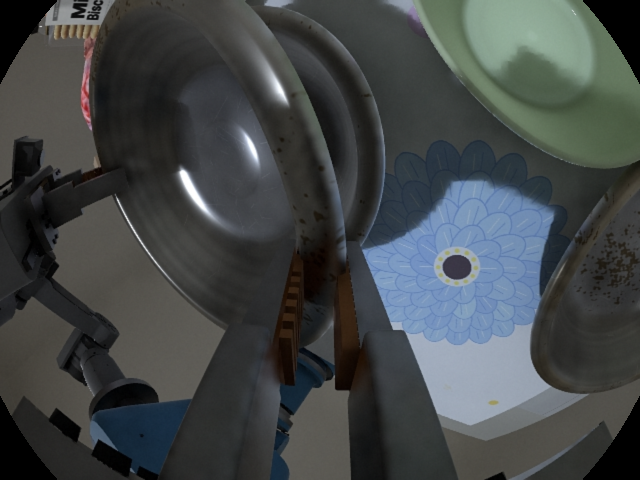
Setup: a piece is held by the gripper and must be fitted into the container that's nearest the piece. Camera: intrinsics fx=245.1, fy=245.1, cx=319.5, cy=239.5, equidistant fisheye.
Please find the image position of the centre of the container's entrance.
(231, 159)

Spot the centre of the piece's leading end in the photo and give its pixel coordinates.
(229, 160)

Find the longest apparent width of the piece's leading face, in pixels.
172 px

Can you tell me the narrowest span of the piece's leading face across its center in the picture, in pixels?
114 px

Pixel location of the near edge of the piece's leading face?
(298, 137)

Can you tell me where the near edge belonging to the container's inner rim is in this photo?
(356, 123)

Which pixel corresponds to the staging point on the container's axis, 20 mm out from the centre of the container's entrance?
(205, 169)

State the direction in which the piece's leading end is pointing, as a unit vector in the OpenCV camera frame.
[0.48, -0.55, 0.68]

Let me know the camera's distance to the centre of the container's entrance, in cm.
15.7 cm

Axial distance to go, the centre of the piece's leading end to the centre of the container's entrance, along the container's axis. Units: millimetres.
7.8 mm

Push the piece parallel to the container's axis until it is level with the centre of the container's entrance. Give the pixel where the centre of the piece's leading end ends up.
(238, 156)

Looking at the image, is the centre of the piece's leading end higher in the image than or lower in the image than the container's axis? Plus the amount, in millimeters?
higher, 0.3 mm

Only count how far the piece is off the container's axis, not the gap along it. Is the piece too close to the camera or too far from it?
Too close

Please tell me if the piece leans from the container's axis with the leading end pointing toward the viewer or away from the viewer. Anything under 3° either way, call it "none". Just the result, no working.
none

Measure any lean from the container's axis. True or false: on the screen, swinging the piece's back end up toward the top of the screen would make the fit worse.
False

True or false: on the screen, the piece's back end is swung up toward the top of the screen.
False

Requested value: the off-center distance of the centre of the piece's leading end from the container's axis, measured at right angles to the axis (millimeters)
8.0 mm
